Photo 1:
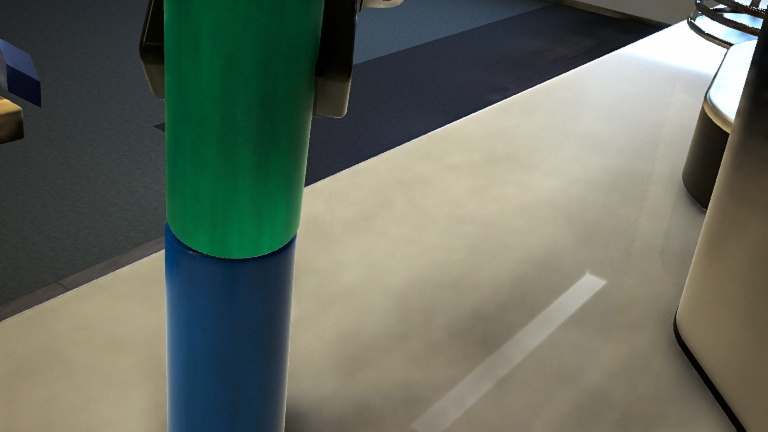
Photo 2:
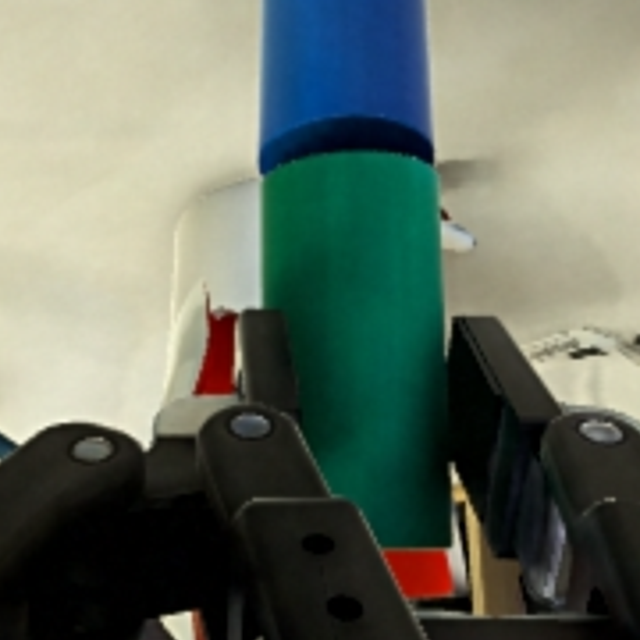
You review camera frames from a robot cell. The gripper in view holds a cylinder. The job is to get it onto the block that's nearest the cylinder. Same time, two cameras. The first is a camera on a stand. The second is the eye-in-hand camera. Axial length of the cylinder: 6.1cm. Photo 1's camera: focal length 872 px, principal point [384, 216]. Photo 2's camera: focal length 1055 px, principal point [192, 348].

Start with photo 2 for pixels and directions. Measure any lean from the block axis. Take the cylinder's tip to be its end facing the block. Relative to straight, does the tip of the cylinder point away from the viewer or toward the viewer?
toward
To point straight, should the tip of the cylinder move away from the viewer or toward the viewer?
away
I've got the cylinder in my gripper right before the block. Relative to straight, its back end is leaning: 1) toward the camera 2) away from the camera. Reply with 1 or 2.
2
